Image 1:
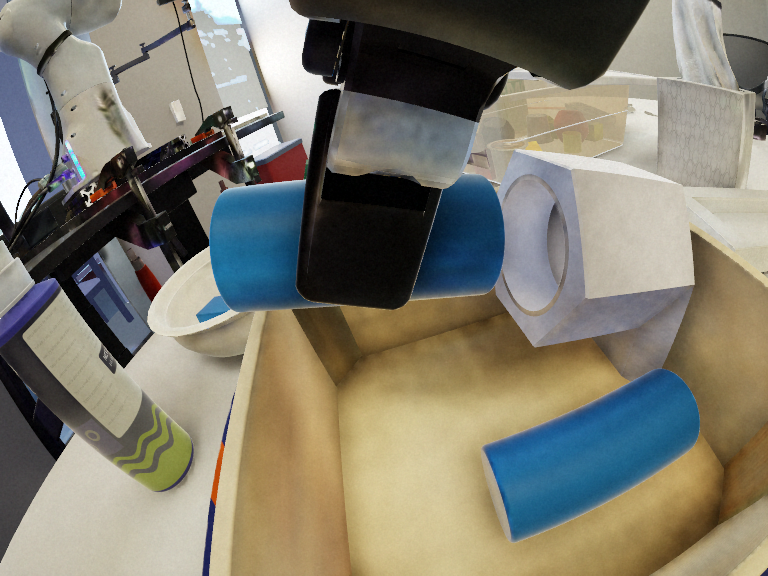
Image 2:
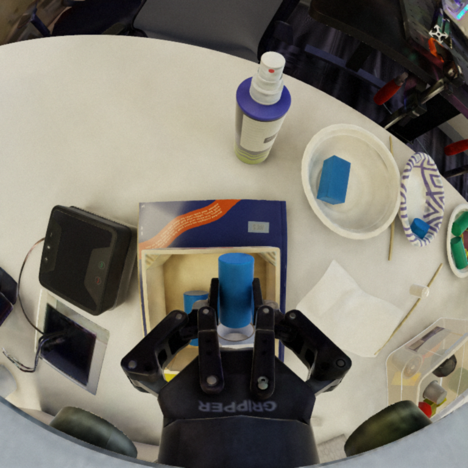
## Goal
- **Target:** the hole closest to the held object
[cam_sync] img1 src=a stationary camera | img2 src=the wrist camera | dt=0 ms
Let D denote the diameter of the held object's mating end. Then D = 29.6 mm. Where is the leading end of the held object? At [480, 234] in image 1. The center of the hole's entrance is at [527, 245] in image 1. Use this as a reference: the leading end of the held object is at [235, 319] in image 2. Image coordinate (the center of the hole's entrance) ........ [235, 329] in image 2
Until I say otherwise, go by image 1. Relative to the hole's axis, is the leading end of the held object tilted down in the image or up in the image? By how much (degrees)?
0°

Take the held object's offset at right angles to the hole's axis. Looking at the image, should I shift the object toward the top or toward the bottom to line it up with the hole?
Shift it toward the bottom of the image.

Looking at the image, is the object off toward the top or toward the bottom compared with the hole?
It's off toward the top of the image.
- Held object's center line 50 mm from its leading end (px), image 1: [272, 247]
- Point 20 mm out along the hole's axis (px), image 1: [456, 248]
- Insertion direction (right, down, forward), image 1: [0.99, -0.07, 0.10]
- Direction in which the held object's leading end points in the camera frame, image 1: [0.99, -0.07, 0.08]
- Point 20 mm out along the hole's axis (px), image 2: [235, 312]
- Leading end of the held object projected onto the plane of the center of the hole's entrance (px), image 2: [235, 331]
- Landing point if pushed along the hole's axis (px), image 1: [529, 233]

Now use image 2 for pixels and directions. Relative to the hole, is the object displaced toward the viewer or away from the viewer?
Toward the viewer
